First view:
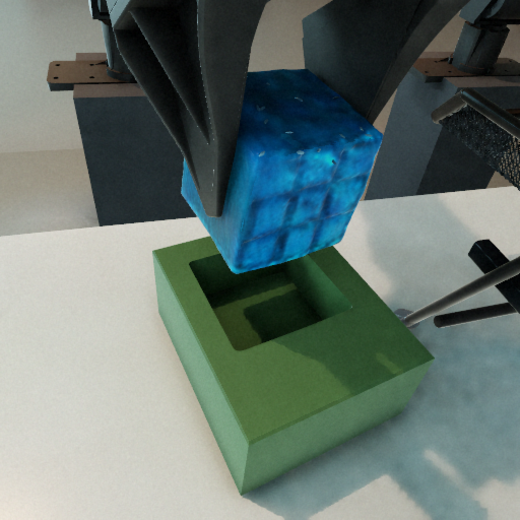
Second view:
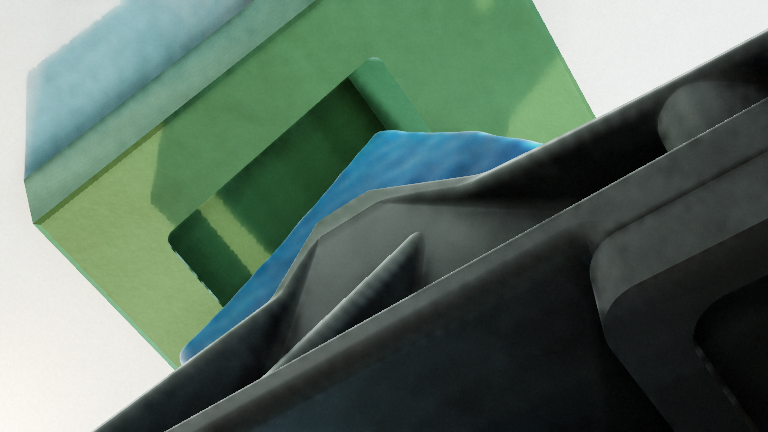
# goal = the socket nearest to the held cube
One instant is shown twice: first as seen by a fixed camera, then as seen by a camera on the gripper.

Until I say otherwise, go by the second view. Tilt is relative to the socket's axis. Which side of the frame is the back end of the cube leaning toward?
Right

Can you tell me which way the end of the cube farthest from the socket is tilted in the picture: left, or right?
Right

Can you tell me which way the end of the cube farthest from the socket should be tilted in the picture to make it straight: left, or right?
Left

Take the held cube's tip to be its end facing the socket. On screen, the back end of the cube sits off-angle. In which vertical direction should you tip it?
Down

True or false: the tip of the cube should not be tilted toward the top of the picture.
False

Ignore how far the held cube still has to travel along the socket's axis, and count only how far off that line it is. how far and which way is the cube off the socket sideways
9.8 mm left

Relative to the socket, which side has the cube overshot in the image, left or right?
Left

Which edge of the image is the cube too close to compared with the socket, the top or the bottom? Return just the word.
bottom

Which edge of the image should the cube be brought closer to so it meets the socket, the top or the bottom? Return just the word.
top

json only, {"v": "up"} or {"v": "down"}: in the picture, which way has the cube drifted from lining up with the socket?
{"v": "down"}

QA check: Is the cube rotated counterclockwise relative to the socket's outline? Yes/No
Yes

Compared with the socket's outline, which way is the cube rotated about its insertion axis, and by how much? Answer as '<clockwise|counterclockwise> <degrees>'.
counterclockwise 3
